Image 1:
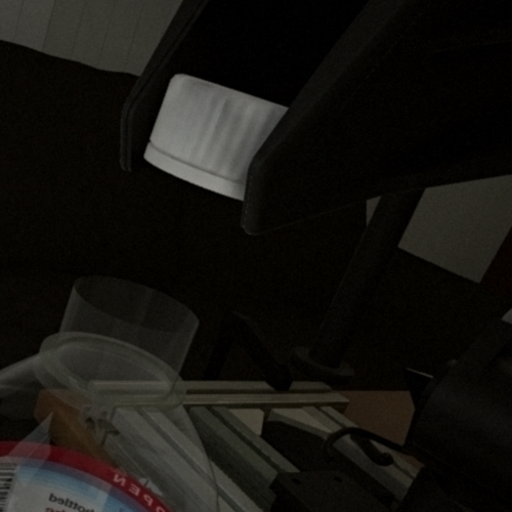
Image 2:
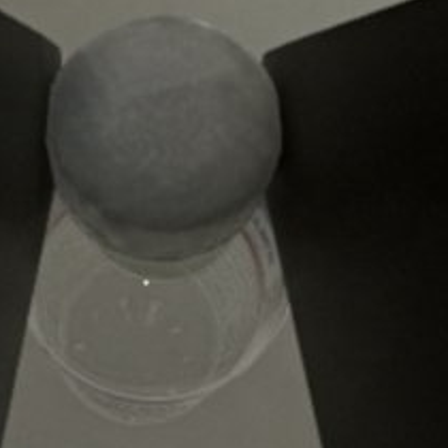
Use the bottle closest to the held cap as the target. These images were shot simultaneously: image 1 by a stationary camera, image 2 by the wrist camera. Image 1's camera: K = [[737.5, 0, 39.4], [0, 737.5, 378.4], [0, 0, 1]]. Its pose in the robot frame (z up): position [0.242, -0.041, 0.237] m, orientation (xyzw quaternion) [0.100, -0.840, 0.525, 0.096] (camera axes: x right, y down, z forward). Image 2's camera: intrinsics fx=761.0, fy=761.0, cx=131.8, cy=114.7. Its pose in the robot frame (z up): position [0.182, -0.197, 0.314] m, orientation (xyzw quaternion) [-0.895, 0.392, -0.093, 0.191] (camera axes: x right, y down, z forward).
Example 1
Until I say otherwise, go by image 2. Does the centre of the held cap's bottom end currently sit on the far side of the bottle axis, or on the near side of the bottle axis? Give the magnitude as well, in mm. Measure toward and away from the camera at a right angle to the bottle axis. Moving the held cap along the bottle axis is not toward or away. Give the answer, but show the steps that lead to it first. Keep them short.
Image 2: leading end at x=159, y=159, bottle at x=163, y=196
Image 1: leading end at x=220, y=181, bottle at x=114, y=365
Let g be the gap along the axis, d the offset away from image 2's camera, and s the offset to the right in image 2
s ≈ -1.4 mm
In image 2 it looks 4.9 mm out along the axis: 0.32 g + 0.95 d + 0.02 s = 4.9
In image 1 it looks 37.0 mm out along the axis: 0.92 g - 0.26 d + 0.28 s = 37.0
Solving: g = 38.4 mm, d = -7.8 mm
=> near side, 7.8 mm
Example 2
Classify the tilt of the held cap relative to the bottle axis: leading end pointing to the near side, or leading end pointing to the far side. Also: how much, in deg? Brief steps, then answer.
Leading end at x=159, y=159
10 mm back along its center line: x=162, y=130
If it were straight, that would be at x=163, y=129
The difference has a component of 1.1 px to the near side
At about 7.57 px/mm, that's 1.1 / 7.57 = 0.1 mm
Its back end leans asin(0.1 / 10) = 1° that way, so its leading end points to the far side
=> far side, 1°
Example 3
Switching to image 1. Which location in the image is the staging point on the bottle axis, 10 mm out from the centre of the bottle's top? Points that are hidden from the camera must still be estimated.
x=130, y=319
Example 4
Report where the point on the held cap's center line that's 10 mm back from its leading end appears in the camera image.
x=242, y=124
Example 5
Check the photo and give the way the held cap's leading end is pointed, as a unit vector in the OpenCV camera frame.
[-0.28, 0.86, 0.43]
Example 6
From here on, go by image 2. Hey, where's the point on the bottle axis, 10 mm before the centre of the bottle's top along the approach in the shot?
x=166, y=178
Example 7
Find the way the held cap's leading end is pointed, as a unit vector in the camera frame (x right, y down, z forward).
[-0.01, 0.40, 0.92]
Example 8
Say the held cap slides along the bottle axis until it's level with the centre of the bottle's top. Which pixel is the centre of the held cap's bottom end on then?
x=148, y=236
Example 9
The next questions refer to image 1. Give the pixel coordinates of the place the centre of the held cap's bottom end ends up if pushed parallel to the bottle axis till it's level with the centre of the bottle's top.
x=148, y=368
